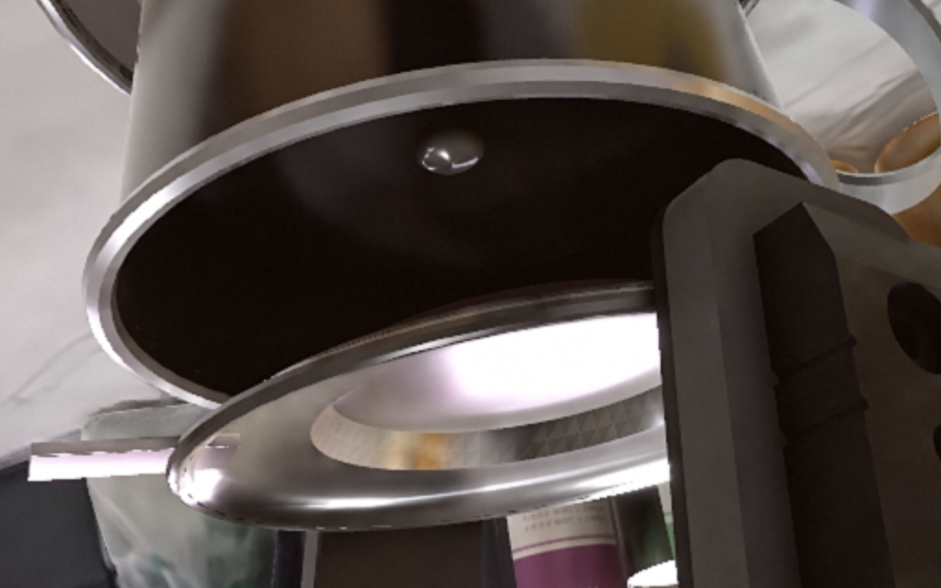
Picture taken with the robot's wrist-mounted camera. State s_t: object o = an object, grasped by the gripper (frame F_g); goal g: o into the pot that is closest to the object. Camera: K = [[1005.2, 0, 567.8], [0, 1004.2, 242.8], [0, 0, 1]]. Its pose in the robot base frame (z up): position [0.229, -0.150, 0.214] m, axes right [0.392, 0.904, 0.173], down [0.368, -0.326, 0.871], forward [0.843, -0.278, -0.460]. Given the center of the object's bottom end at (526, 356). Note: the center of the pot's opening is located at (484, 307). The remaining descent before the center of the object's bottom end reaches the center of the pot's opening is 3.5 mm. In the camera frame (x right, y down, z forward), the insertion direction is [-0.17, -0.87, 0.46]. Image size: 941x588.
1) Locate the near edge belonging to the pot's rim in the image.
(445, 108)
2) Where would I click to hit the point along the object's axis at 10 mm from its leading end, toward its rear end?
(542, 446)
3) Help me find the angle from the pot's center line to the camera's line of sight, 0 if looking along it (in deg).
65.4 deg
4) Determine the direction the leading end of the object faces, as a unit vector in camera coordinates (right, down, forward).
[-0.19, -0.89, 0.41]
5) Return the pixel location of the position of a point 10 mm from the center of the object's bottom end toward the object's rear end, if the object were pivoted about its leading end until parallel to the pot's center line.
(541, 445)
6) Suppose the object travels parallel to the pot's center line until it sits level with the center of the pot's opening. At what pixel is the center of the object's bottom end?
(521, 327)
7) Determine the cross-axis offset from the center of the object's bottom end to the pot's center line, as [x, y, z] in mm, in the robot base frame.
[-7.5, -0.7, 0.0]
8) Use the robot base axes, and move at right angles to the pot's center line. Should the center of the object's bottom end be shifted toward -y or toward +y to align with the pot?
-y
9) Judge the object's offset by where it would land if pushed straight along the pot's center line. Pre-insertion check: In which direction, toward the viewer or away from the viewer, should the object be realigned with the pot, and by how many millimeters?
Toward the viewer, 7 mm
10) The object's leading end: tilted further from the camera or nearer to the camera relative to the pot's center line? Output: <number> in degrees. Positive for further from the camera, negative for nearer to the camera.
-2.9
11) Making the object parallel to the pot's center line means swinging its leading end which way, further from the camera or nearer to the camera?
further
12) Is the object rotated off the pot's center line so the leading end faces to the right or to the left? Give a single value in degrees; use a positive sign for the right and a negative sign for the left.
-0.8
